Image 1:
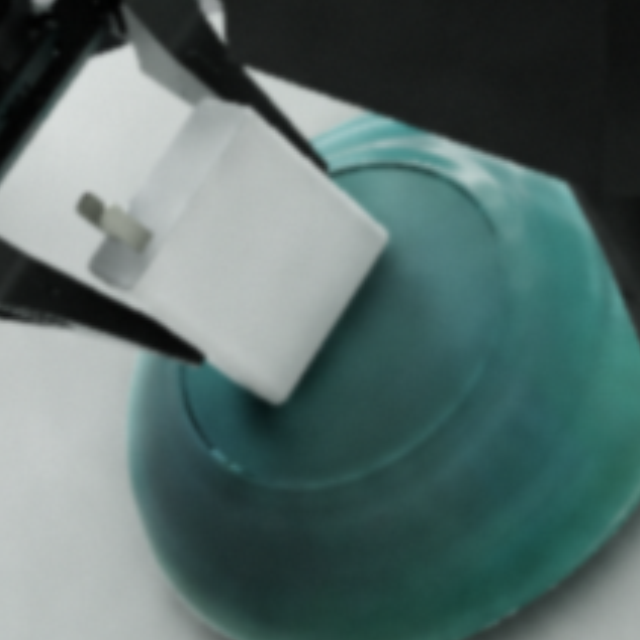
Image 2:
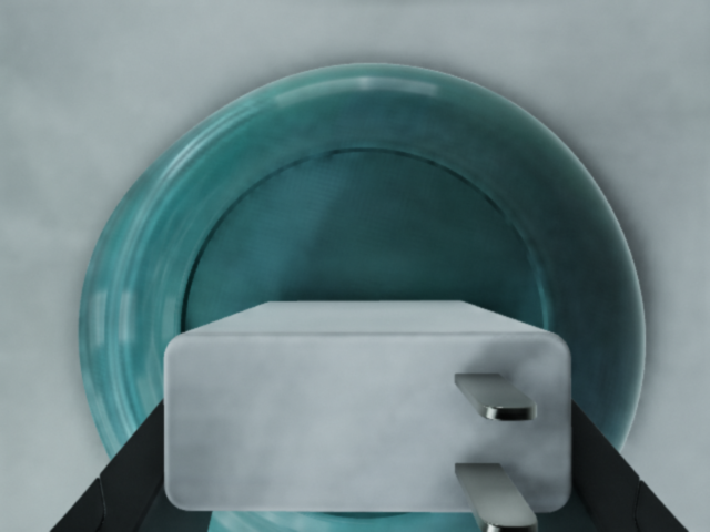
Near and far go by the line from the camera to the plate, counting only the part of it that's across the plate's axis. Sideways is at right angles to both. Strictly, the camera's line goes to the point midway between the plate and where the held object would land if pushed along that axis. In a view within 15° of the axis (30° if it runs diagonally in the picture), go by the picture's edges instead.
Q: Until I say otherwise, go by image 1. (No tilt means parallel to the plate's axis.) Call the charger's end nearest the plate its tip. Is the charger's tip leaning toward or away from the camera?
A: It's leaning toward the camera.

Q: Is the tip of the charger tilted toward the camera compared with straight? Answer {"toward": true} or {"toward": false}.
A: {"toward": true}

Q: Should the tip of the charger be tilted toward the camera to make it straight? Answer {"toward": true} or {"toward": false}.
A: {"toward": false}

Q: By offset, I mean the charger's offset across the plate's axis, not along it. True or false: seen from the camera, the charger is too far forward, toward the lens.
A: False
